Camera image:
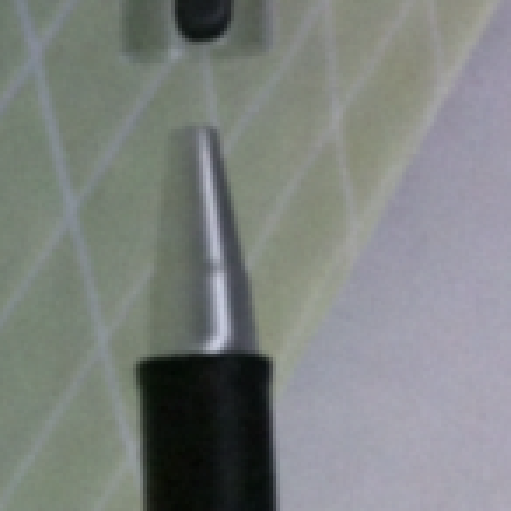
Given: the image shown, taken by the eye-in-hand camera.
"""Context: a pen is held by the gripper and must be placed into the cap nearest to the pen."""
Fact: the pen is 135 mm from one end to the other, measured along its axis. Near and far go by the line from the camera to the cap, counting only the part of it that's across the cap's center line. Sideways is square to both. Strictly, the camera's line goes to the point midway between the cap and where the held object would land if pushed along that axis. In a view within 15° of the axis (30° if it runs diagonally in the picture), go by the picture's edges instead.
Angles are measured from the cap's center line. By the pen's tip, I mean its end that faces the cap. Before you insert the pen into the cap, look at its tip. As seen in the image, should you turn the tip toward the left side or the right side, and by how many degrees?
The right side, 2 degrees
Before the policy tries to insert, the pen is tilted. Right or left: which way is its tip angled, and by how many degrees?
Left, 2 degrees
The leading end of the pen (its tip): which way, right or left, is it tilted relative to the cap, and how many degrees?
Left, 2°
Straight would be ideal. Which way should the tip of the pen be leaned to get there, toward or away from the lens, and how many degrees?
Toward the lens, 9°
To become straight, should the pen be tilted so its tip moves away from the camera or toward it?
It should be tilted so its tip moves toward the camera.
